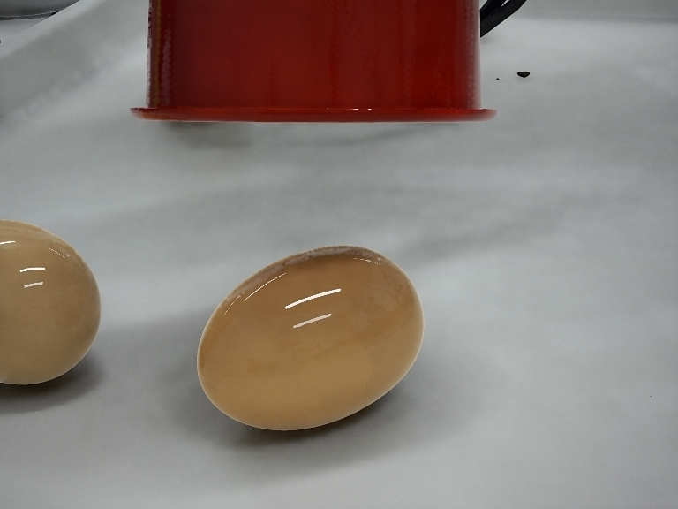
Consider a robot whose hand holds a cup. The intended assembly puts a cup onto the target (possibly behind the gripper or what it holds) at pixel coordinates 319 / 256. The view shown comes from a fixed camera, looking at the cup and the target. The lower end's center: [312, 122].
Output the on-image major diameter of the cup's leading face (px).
361 px
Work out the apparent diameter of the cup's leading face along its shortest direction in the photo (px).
9 px
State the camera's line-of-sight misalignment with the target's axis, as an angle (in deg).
68 deg
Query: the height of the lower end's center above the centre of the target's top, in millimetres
34.9 mm
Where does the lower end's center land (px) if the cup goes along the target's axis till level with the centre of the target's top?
[318, 250]
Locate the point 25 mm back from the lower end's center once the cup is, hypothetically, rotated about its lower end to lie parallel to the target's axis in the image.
[308, 25]
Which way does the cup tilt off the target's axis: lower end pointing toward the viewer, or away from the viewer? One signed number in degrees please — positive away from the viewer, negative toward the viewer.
-16
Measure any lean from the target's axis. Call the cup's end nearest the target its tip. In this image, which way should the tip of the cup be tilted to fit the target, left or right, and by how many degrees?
Right, 3 degrees
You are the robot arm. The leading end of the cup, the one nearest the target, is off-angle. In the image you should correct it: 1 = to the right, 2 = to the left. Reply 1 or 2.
1
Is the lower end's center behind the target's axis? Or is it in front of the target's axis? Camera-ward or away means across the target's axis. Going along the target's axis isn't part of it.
Behind
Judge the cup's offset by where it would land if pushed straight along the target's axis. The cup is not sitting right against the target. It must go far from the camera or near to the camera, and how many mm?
Near to the camera, by 4.1 mm.
